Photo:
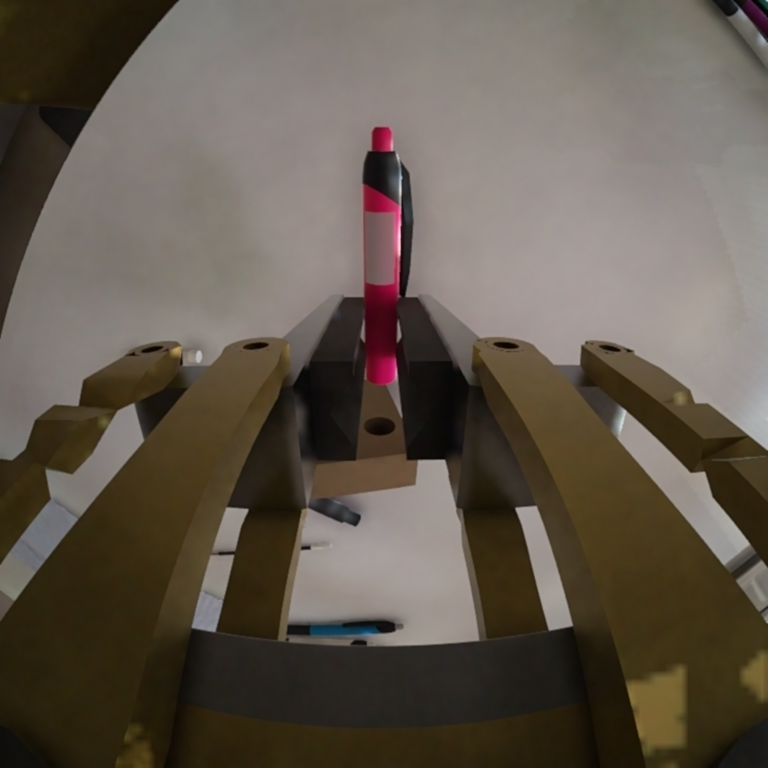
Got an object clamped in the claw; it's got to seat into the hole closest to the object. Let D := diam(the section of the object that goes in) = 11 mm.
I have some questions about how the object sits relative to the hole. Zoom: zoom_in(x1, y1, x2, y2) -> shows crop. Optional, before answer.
zoom_in(300, 230, 510, 440)
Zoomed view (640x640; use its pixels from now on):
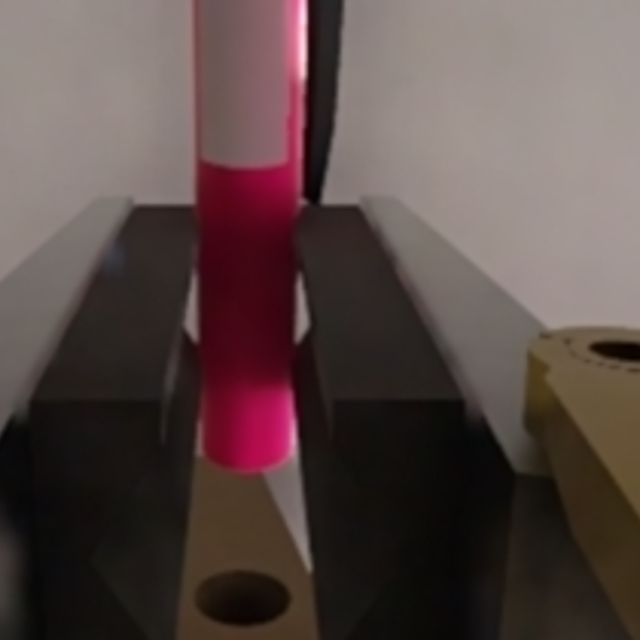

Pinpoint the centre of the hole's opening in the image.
(242, 597)

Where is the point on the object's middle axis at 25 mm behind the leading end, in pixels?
(247, 251)

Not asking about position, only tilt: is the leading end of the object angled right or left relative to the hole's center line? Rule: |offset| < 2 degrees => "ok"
ok

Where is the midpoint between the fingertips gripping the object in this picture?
(246, 296)

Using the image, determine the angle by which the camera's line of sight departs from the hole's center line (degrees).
55

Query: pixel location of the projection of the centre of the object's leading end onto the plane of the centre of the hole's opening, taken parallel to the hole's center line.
(243, 598)

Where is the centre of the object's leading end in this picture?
(246, 444)

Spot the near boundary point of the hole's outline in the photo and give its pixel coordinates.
(241, 627)

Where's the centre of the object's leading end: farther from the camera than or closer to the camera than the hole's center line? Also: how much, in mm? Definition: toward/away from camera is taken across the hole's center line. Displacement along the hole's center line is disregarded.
0.3 mm closer

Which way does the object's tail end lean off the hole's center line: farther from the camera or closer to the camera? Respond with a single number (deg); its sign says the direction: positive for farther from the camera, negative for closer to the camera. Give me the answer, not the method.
-7

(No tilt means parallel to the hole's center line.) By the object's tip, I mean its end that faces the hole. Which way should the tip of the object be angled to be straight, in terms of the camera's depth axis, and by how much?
Toward the camera, 7°

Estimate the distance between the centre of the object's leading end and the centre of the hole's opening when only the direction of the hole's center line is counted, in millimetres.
22.3

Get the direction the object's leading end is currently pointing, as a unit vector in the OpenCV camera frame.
[-0.01, 0.81, 0.59]

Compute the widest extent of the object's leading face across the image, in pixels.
93

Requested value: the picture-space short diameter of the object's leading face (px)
53

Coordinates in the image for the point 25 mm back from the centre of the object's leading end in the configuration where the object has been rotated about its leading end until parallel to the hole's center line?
(250, 241)
